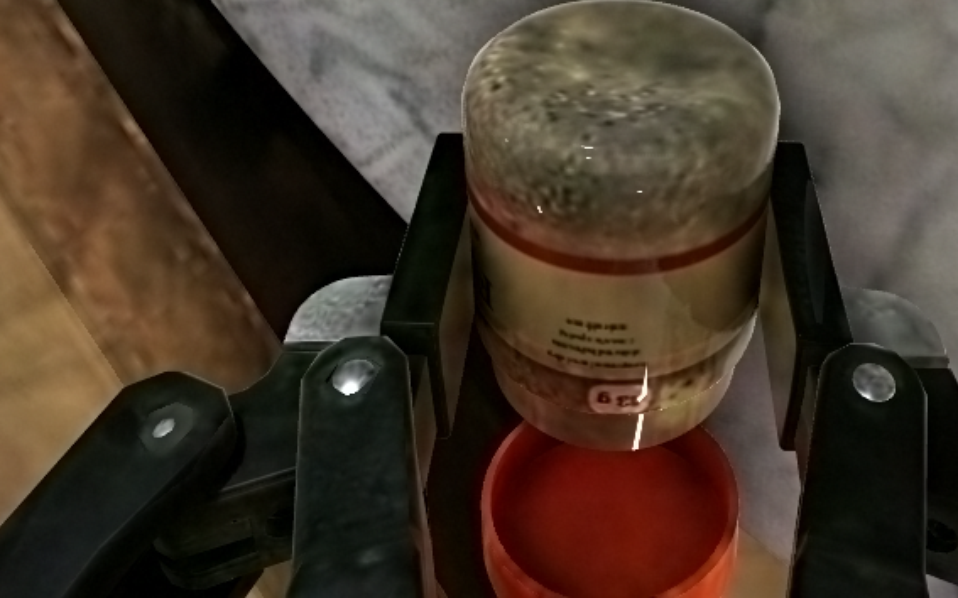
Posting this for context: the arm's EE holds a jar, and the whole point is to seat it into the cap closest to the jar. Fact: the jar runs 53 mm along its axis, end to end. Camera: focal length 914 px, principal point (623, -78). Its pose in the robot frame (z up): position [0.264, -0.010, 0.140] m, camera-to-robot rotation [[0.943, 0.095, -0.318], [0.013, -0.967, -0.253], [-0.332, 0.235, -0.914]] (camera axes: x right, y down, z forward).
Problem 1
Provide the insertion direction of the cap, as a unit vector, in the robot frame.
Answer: [0.00, -1.00, -0.01]
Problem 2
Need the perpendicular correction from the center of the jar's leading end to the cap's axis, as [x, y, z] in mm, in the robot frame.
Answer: [0.4, 0.0, 2.3]
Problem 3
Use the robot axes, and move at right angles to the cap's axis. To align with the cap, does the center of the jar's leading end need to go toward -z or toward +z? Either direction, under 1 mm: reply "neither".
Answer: +z
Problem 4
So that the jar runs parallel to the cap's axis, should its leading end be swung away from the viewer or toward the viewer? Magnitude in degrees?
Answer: toward, 7.4 degrees
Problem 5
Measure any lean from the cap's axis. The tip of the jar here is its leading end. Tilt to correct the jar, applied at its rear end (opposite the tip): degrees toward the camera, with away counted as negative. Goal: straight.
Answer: -7.4°
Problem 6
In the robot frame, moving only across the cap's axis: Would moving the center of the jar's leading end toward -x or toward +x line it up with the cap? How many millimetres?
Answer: +x, 0.4 mm
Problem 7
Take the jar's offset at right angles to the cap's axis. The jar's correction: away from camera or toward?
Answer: Toward the camera.
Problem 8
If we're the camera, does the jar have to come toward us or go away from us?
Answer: toward us
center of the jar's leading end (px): (613, 340)
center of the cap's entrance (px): (610, 487)
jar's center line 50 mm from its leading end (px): (622, 77)
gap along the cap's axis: 27.5 mm
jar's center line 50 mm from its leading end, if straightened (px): (615, 56)
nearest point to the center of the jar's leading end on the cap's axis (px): (611, 350)
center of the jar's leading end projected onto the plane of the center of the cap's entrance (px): (612, 475)
